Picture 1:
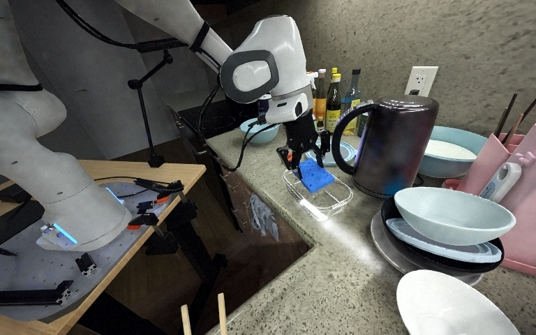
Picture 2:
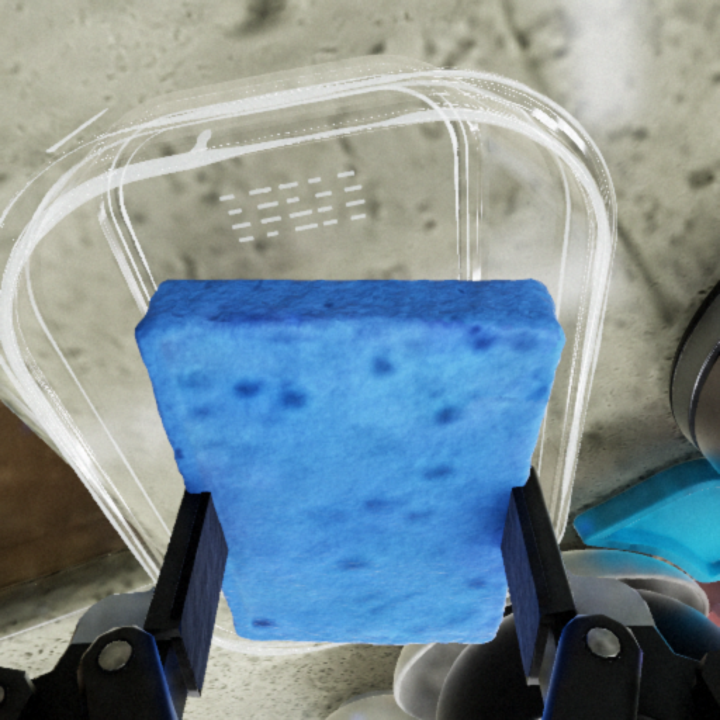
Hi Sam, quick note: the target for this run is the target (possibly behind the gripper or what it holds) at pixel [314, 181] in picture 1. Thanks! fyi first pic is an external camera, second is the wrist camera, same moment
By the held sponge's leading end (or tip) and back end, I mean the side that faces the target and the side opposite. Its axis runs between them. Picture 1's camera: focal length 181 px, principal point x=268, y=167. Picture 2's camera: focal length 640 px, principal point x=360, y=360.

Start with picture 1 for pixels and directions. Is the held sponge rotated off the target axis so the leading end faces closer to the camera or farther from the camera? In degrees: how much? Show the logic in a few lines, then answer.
If it were straight, the held sponge would be seen about 53° from end-on
It's seen about 48° from end-on
Its back end leans 53 - 48 = 5° closer to the camera, so its leading end points farther from the camera
Answer: Farther, 5°

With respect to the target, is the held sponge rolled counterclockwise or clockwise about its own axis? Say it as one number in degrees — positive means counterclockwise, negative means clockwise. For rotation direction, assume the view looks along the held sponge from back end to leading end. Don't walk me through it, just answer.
-5

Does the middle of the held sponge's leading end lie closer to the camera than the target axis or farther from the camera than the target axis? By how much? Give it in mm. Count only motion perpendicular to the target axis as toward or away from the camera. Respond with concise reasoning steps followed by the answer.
Picture 1: leading end at x=311, y=176, target at x=314, y=181
Picture 2: leading end at x=361, y=474, target at x=354, y=480
Let g be the gap along the axis, d the offset away from picture 1's camera, and s the offset to the right in picture 1
s ≈ -7.6 mm
In picture 1 it looks 15.7 mm out along the axis: 0.78 g + 0.63 d + 0.01 s = 15.7
In picture 2 it looks -0.9 mm out along the axis: 0.8 g - 0.47 d + 0.36 s = -0.9
Solving: g = 9.8 mm, d = 12.9 mm
Answer: Farther, 12.9 mm

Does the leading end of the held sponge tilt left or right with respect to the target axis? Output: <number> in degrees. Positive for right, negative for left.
11
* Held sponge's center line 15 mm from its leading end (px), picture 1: x=310, y=172
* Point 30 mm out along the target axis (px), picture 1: x=314, y=173
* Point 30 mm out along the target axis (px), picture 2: x=376, y=585
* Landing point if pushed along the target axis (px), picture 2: x=354, y=443
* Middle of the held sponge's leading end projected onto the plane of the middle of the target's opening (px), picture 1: x=311, y=178
